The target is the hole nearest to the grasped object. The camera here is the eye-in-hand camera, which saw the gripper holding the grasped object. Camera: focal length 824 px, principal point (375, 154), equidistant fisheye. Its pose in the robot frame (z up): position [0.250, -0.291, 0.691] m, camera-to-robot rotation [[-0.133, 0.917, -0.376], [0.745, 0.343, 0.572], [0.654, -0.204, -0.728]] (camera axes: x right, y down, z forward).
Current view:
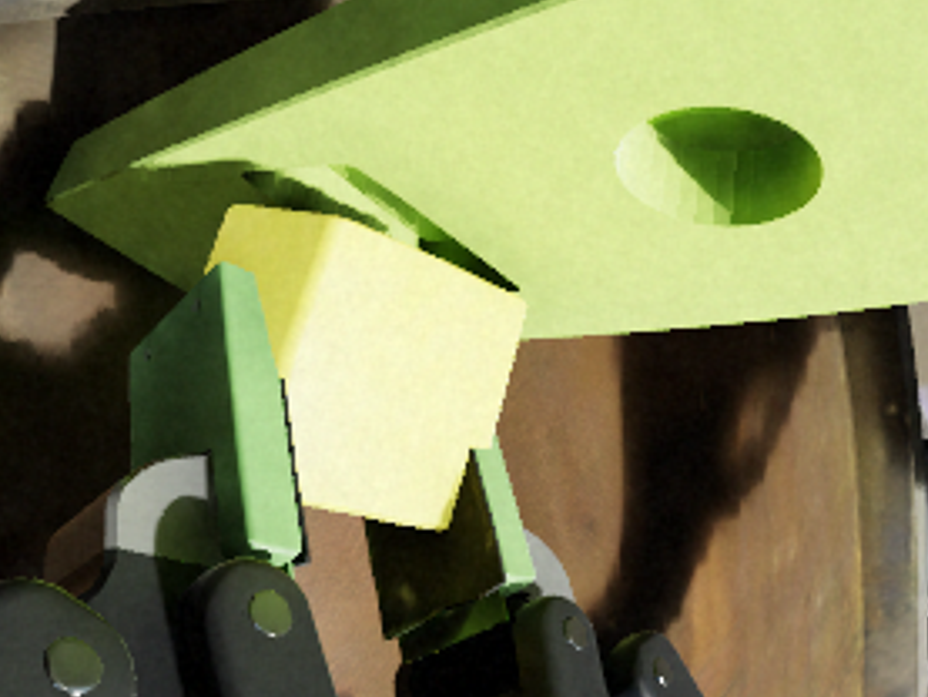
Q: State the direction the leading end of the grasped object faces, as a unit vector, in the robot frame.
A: [-0.99, 0.06, 0.14]
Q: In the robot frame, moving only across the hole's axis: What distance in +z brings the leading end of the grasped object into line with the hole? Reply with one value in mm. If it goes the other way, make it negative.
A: -5.8
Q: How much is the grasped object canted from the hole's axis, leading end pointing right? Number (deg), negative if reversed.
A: -3
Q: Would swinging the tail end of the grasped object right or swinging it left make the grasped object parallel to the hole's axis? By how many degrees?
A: left, 3°
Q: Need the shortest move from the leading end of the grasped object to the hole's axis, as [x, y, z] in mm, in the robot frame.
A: [0.7, 3.2, -5.8]
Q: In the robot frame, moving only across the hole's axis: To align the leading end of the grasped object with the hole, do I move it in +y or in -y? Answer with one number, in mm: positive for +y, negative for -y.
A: 3.2
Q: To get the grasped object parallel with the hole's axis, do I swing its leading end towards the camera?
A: no
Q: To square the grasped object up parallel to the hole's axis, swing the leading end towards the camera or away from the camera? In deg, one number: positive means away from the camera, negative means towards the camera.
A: 12
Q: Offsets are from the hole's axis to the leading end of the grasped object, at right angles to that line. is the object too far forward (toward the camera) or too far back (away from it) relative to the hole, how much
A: too far forward, 6.6 mm
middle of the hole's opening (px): (382, 235)
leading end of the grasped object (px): (382, 251)
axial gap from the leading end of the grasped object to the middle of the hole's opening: 5.2 mm
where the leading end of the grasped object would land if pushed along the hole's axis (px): (393, 218)
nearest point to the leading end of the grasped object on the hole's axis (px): (371, 267)
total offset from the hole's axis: 6.6 mm
